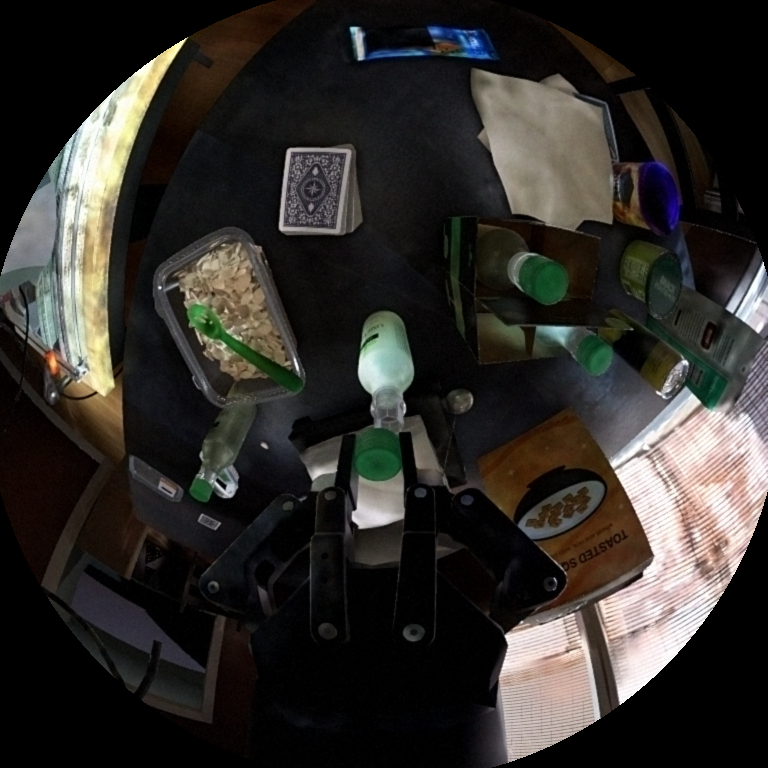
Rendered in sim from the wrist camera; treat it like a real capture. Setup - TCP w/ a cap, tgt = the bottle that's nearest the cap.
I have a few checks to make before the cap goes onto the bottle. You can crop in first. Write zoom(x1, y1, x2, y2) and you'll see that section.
zoom(270, 340, 440, 510)
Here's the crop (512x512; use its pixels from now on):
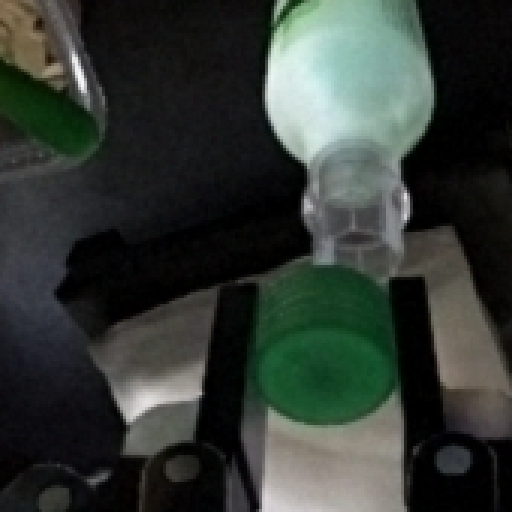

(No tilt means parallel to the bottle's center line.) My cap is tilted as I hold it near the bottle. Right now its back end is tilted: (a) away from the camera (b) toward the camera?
b

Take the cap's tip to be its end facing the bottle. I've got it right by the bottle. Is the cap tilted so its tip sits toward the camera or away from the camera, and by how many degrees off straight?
Tip away from the camera, 9.4°

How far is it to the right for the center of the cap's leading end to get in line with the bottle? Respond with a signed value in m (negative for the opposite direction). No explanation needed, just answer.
0.007

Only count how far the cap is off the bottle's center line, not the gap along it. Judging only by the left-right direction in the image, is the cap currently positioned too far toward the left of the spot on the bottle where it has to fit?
Yes

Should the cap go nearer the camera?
No

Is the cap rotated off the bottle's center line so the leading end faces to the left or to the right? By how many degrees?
0.6° right
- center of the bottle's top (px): x=358, y=260
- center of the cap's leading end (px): x=325, y=314
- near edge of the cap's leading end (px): x=323, y=259
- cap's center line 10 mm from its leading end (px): x=325, y=349
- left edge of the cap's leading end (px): x=258, y=315
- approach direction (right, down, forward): [-0.02, -0.57, 0.82]
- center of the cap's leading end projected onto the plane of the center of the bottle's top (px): x=325, y=217
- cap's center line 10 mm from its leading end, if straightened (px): x=326, y=355
